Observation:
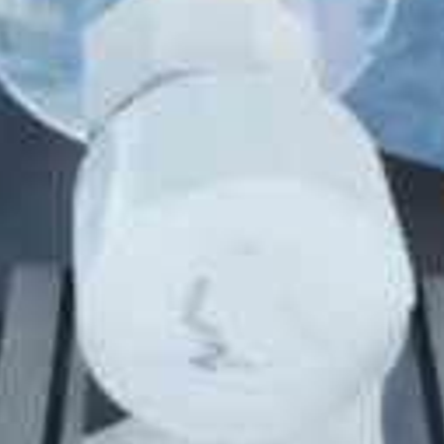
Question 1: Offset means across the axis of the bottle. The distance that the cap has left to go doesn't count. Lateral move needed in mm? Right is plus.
-1.6 mm
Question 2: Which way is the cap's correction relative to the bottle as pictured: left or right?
Left
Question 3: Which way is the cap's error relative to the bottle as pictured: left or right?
Right
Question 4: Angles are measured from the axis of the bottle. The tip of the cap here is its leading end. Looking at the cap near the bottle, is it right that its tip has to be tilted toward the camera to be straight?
Yes
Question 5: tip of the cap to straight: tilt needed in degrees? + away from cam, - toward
-7.2°
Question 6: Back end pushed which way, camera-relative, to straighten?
Away from the camera.
